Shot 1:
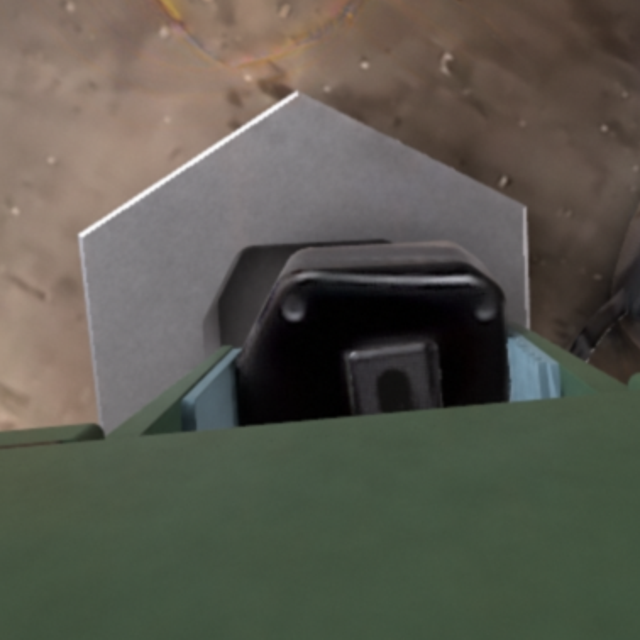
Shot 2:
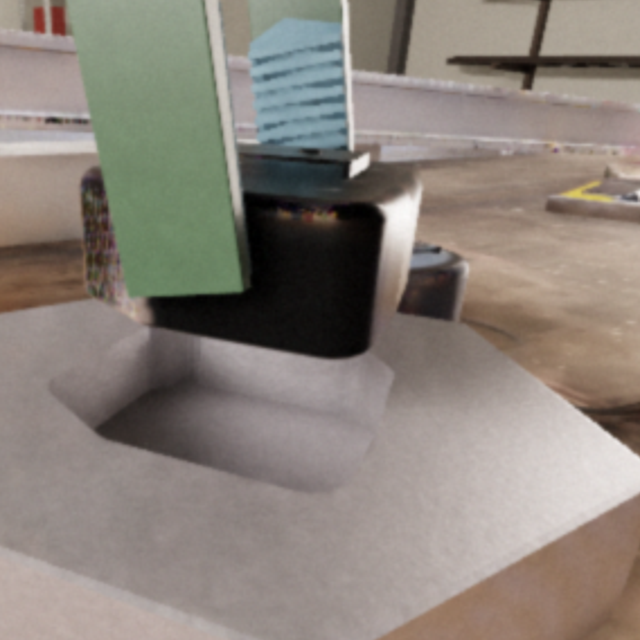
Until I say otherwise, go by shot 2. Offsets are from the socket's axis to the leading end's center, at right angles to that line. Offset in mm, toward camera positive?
-19.3 mm
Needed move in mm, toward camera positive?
19.3 mm
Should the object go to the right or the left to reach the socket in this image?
The left
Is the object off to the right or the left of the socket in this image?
The right
